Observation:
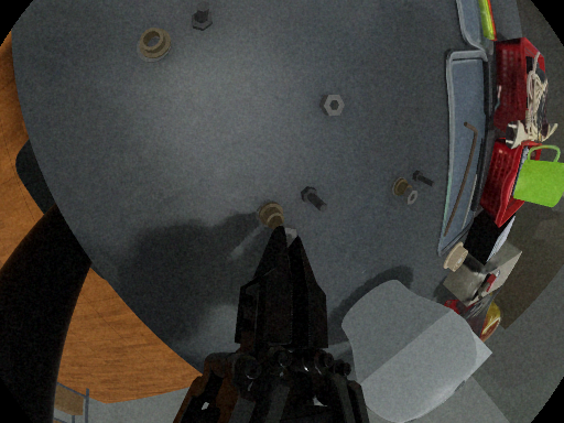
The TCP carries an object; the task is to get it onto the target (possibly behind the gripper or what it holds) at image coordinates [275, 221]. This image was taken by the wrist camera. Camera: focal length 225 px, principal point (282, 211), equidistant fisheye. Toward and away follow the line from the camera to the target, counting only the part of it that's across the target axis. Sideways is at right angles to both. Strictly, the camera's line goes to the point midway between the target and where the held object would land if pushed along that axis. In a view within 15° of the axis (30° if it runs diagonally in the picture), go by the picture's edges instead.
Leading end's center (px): (284, 233)
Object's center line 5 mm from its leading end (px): (287, 237)
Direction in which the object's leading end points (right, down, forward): [-0.31, -0.41, 0.86]
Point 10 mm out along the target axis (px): (282, 231)
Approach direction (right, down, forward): [-0.34, -0.46, 0.82]
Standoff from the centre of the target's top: 3 mm
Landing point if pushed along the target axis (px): (282, 230)
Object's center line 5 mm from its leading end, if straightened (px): (287, 238)
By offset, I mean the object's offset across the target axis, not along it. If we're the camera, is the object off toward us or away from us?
away from us
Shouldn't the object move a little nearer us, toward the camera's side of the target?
Yes
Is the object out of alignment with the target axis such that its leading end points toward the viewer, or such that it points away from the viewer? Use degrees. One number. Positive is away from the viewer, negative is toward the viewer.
+4.4
